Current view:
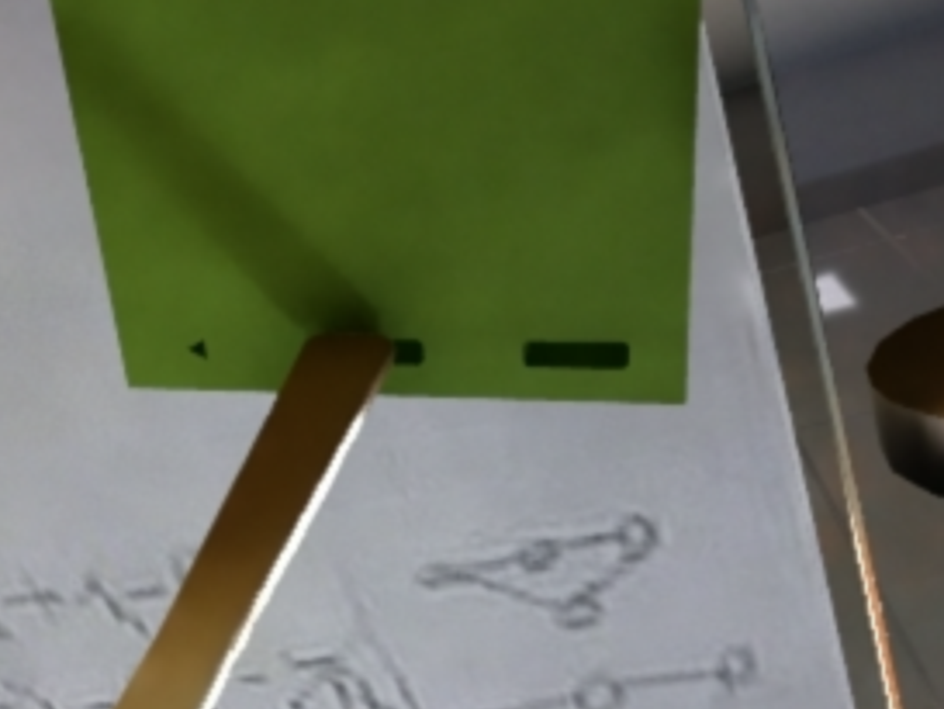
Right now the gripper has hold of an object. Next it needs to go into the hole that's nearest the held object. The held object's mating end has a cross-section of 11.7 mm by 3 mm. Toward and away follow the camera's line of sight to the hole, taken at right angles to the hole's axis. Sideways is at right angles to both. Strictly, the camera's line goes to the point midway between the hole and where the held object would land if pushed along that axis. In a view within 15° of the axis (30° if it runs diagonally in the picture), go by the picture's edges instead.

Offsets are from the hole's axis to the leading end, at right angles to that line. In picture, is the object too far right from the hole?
No
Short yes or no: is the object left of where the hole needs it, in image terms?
Yes
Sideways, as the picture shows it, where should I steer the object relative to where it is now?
Further right
